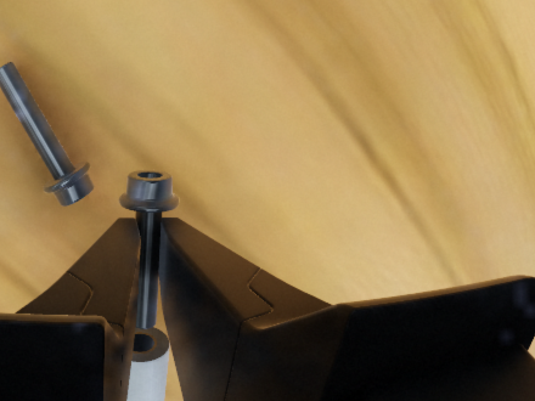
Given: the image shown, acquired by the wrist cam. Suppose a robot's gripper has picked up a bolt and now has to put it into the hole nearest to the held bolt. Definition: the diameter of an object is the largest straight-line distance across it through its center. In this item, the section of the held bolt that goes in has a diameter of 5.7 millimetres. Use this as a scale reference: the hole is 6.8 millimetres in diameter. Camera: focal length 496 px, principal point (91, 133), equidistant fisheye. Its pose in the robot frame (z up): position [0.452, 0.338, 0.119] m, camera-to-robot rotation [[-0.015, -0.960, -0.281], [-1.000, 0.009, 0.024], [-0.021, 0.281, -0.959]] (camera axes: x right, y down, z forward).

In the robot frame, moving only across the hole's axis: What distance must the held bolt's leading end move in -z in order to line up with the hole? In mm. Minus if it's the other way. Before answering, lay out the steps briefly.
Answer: Move right ≈ -0.7 mm, along [0.00, -1.00, 0.09]
Move away from the camera ≈ -1.5 mm, along [0.00, -0.09, -1.00]
z: -0.7 × 0.09 + -1.5 × -1.0 = 1.4 mm
So: -1.4
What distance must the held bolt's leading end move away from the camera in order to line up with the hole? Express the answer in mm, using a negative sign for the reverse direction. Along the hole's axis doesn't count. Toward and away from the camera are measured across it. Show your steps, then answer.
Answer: Leading end at (143, 323), hole at (139, 342)
Gap along the axis ≈ 4.8 mm
Pushed straight in, it lands at (143, 338)
Its miss has a component of 3.9 px away from the camera
Scale that way ≈ 2.63 px/mm
Offset = 3.9 / 2.63 = 1.5 mm
So: -1.5
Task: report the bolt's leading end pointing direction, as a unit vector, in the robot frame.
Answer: [-0.99, 0.01, 0.12]
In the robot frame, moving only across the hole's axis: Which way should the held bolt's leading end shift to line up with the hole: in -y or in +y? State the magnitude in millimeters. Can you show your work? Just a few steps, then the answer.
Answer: Move right ≈ -0.7 mm, along [0.00, -1.00, 0.09]
Move away from the camera ≈ -1.5 mm, along [0.00, -0.09, -1.00]
y: -0.7 × -1.0 + -1.5 × -0.09 = 0.8 mm
So: 0.8 mm +y
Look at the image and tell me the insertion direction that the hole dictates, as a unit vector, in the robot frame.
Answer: [-1.00, 0.00, 0.00]
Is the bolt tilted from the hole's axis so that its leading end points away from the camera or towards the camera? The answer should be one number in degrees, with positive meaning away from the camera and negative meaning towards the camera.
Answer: -7
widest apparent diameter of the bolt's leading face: 25 px
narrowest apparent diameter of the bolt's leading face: 12 px
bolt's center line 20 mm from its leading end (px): (147, 246)
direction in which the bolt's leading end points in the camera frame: [0.00, 0.99, 0.17]
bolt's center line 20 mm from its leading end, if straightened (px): (147, 251)
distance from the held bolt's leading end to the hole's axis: 1.7 mm
